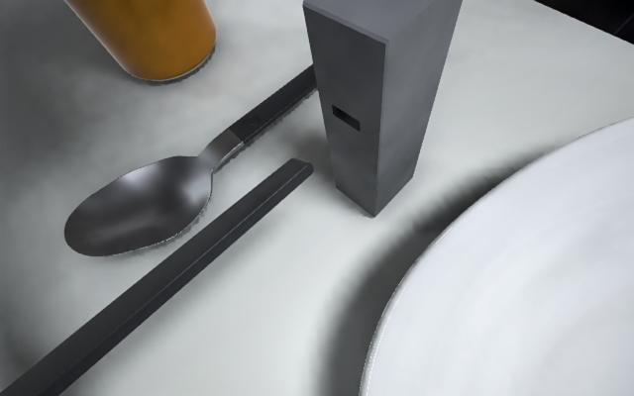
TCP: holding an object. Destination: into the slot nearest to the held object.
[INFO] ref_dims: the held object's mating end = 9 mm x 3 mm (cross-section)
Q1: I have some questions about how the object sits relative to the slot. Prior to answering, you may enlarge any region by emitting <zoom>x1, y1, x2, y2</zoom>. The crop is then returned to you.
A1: <zoom>200, 20, 430, 250</zoom>
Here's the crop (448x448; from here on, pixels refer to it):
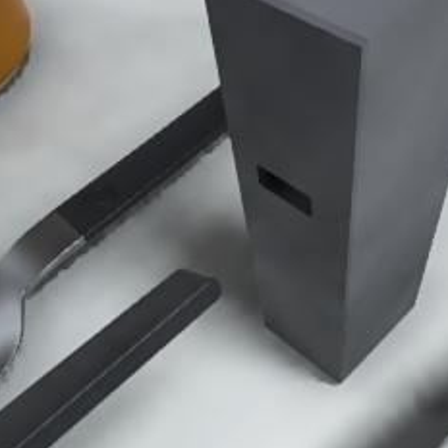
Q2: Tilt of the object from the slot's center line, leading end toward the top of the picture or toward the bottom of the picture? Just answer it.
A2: Down
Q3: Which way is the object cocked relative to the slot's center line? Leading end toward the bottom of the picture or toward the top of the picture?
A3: Down
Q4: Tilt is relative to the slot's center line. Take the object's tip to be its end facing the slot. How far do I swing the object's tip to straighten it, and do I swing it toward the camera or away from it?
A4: 2°, toward the camera
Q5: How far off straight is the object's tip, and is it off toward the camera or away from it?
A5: 2°, away from the camera
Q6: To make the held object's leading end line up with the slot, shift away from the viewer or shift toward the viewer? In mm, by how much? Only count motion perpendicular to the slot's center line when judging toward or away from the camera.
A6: Away, 5.1 mm
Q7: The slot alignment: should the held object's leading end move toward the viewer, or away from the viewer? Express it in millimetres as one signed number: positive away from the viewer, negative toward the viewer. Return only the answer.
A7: 5.1
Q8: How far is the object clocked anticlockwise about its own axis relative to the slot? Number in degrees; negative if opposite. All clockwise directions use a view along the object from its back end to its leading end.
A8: 30
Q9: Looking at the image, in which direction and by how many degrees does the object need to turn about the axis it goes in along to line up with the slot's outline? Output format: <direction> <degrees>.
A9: clockwise 30
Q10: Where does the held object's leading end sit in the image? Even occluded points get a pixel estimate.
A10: x=205, y=276
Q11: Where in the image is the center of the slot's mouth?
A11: x=284, y=190
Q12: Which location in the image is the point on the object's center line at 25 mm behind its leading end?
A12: x=46, y=408
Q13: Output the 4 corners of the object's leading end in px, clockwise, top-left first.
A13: x=184, y=262, x=218, y=273, x=229, y=292, x=194, y=279
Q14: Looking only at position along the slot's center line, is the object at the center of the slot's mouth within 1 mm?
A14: No
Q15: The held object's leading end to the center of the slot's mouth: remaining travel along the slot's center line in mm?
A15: 18.5 mm
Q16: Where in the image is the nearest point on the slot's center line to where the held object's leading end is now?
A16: x=191, y=276
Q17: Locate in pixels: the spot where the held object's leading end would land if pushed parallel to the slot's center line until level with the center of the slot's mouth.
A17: x=303, y=186
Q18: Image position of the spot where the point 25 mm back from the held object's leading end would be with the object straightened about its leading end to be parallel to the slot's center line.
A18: x=54, y=416
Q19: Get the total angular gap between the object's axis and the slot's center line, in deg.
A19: 4°
